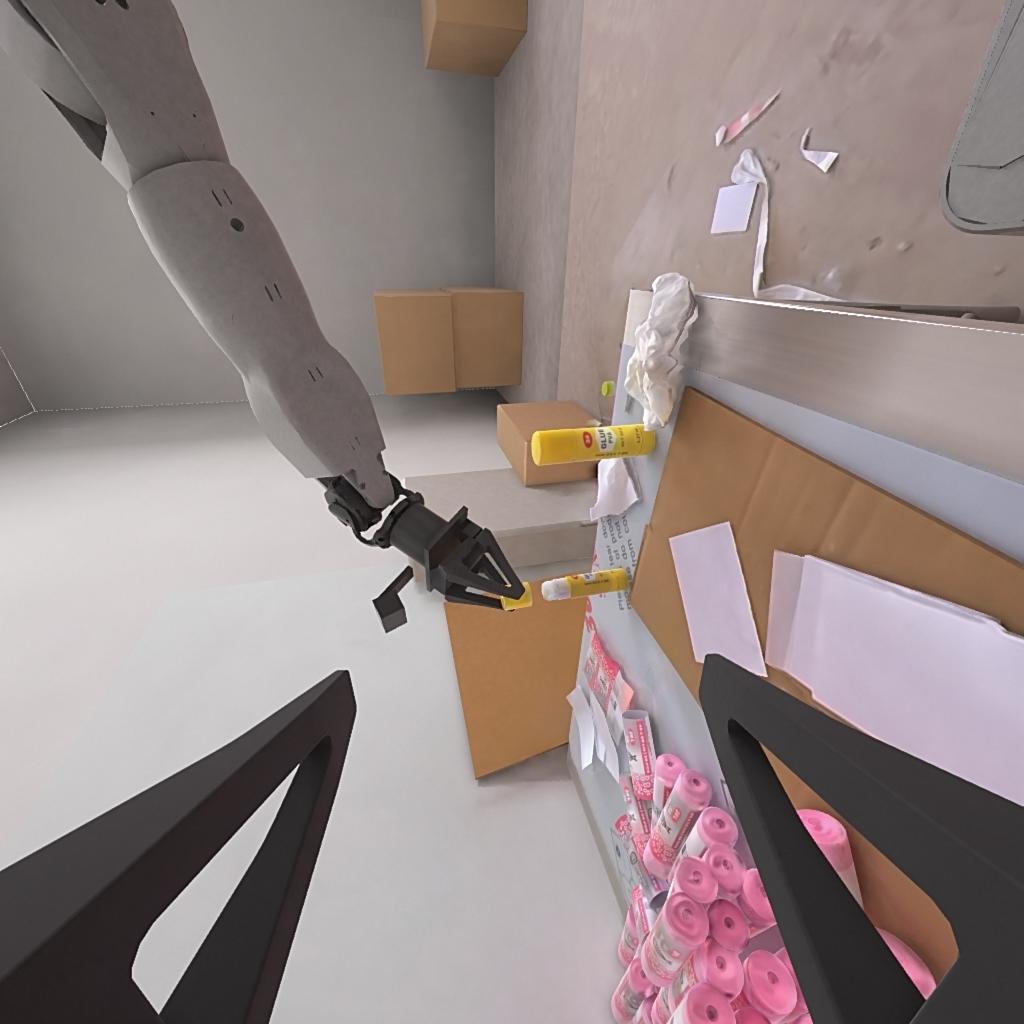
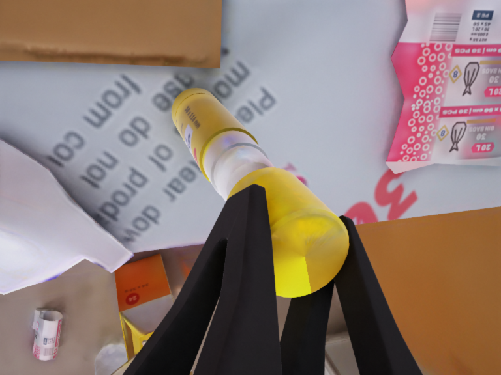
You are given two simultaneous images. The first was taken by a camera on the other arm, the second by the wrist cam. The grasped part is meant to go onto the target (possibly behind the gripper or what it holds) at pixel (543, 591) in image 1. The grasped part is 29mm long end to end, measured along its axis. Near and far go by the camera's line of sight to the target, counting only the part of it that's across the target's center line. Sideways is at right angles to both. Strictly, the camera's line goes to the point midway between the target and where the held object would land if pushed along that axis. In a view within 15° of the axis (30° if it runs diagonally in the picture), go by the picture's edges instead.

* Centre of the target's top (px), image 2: (253, 188)
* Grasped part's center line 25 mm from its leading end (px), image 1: (506, 597)
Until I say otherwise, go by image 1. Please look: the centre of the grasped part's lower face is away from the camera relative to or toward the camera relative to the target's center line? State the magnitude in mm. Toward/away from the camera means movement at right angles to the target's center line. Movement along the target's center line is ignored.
Toward, 2.1 mm
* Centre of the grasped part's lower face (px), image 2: (265, 207)
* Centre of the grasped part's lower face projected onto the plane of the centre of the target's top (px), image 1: (543, 591)
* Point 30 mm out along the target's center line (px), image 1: (516, 596)
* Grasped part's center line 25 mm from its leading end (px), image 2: (298, 248)
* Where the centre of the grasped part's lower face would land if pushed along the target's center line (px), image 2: (249, 185)
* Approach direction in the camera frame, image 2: [-0.30, -0.40, 0.87]
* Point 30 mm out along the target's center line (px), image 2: (286, 231)
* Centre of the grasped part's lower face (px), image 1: (528, 593)
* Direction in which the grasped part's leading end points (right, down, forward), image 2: [-0.31, -0.39, 0.87]
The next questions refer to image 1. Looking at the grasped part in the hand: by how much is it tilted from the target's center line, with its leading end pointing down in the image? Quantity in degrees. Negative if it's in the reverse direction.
-1
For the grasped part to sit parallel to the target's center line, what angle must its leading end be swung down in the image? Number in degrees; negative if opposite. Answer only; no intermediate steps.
1
